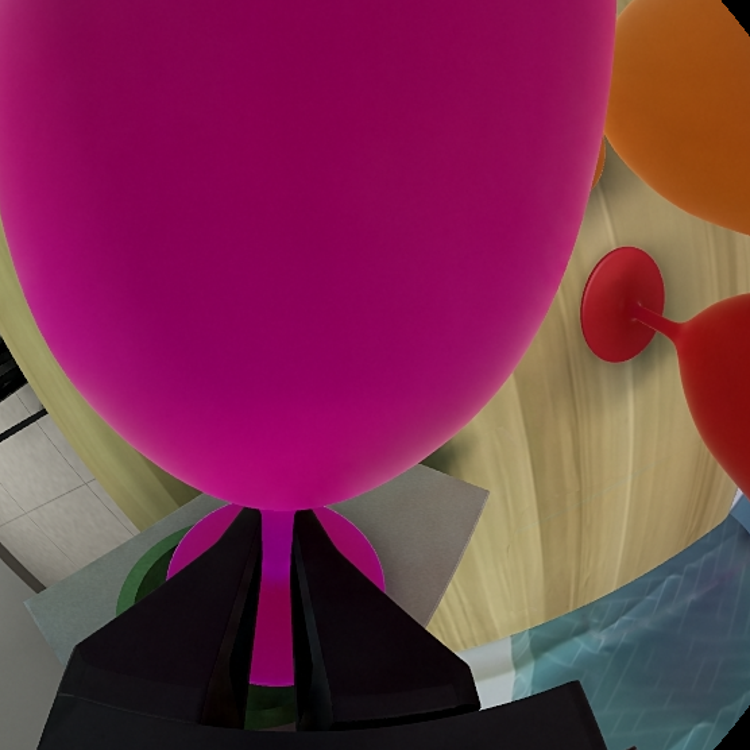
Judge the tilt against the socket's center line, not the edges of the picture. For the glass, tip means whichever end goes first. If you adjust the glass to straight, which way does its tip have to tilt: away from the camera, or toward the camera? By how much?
Toward the camera, 10 degrees
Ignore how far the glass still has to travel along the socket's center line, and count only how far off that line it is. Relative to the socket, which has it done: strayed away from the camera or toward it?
away
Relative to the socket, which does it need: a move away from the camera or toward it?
toward
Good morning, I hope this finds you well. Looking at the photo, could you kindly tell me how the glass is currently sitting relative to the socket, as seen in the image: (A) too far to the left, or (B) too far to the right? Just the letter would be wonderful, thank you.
B
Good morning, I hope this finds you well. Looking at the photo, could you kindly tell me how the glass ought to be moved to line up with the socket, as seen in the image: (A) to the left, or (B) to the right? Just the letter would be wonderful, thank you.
A
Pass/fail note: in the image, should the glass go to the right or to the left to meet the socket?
To the left
